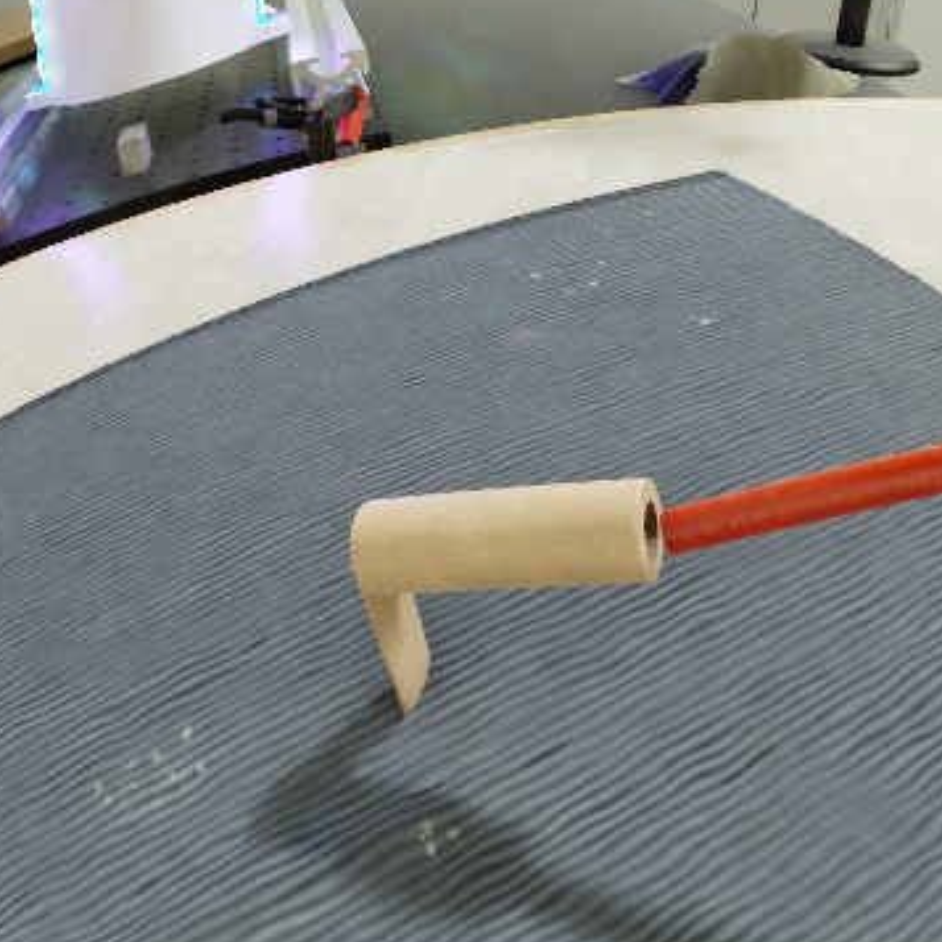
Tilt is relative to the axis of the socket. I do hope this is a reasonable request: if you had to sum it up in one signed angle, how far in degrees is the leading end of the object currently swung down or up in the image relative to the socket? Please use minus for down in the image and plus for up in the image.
-11°
